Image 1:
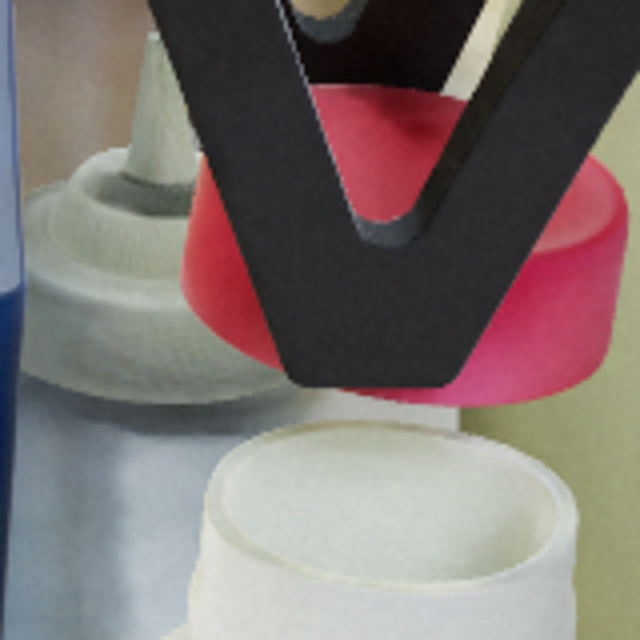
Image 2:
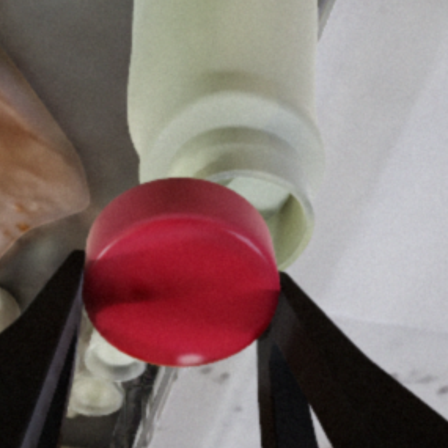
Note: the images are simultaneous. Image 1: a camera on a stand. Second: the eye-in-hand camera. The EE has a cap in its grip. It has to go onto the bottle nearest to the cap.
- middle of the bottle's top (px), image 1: [392, 502]
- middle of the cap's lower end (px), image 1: [394, 309]
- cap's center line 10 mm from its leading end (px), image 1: [412, 206]
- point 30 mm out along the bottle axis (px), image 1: [420, 188]
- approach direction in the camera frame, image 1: [-0.09, 0.90, 0.42]
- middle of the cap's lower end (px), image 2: [178, 256]
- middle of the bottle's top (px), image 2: [238, 231]
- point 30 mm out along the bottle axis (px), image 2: [253, 334]
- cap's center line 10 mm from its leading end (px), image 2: [179, 287]
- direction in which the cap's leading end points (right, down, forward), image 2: [0.06, -0.55, 0.83]
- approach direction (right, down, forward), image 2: [0.06, -0.62, 0.78]
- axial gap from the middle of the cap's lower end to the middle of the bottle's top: 11.8 mm
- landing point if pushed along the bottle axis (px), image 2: [177, 221]
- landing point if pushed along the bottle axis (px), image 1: [383, 429]
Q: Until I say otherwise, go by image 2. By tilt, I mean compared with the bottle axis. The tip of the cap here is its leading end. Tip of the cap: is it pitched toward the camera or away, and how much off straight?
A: Away, 4.7°
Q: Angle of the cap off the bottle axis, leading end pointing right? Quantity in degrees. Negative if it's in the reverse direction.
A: -0.9
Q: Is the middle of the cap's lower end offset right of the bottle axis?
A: no
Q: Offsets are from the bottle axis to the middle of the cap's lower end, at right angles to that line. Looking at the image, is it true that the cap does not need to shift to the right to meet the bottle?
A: No
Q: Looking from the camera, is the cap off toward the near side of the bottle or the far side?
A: Near side
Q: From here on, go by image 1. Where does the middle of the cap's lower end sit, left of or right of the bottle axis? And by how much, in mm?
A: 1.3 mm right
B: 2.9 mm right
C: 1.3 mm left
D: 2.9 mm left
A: C
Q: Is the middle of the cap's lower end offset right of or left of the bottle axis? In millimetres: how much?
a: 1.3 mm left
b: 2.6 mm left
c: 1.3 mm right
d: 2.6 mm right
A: a
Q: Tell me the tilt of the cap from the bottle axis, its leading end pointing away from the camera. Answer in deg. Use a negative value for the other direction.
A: -1.1
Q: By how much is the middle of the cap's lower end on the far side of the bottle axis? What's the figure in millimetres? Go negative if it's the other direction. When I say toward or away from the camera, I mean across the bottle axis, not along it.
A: 13.9
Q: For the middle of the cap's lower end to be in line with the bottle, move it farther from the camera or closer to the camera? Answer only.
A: closer
